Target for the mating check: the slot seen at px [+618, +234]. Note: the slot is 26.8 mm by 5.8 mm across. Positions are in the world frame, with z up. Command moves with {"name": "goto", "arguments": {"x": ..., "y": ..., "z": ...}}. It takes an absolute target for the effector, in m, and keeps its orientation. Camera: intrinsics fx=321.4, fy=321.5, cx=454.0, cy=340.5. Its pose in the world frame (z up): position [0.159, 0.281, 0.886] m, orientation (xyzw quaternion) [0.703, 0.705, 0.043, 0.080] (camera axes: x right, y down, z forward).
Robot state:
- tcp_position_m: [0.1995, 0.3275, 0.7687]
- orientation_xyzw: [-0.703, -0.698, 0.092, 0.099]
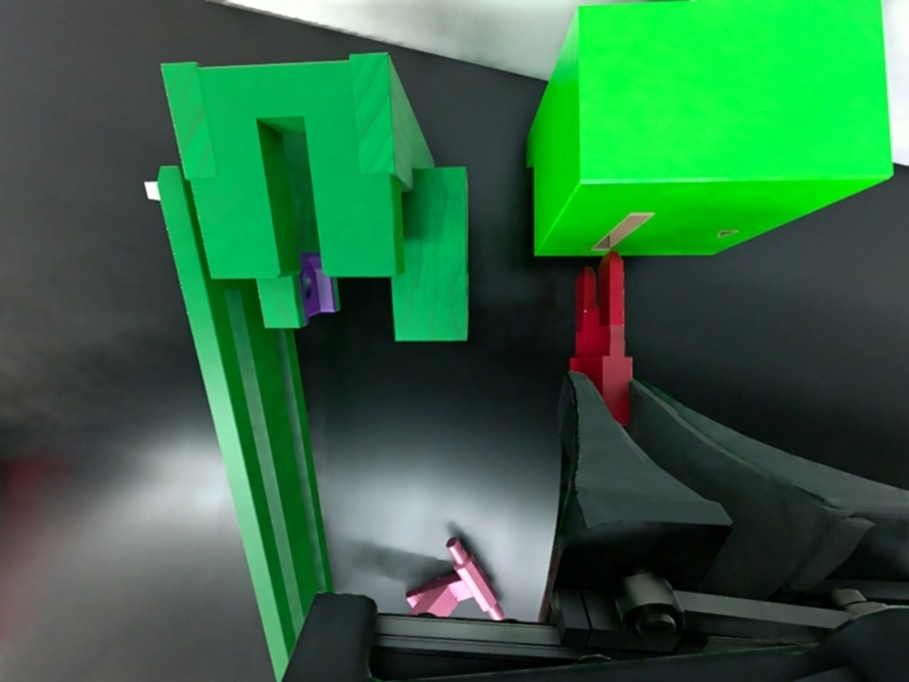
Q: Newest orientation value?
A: [-0.703, -0.698, 0.092, 0.099]
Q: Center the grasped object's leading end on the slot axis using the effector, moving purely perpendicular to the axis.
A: {"name": "goto", "arguments": {"x": 0.1953, "y": 0.3271, "z": 0.7867}}
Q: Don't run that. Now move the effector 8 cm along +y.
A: {"name": "goto", "arguments": {"x": 0.1995, "y": 0.4075, "z": 0.7687}}
